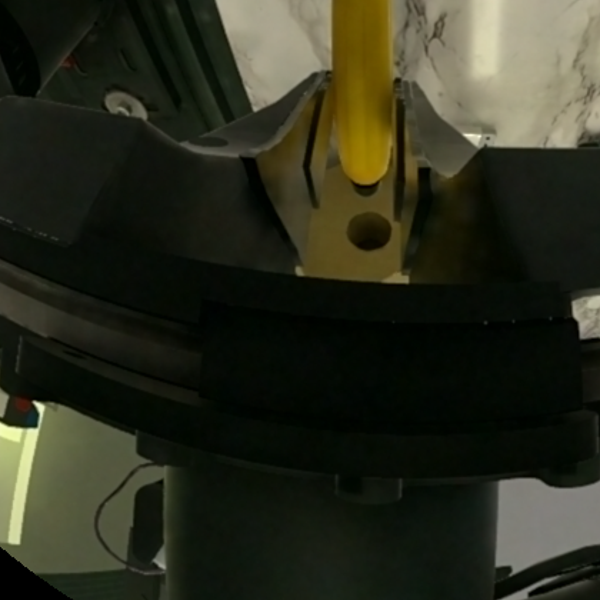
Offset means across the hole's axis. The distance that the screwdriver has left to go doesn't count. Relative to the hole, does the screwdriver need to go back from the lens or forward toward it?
Back from the lens, 3 mm.
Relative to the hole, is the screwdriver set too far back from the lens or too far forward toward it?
Too far forward toward the lens, 3 mm.
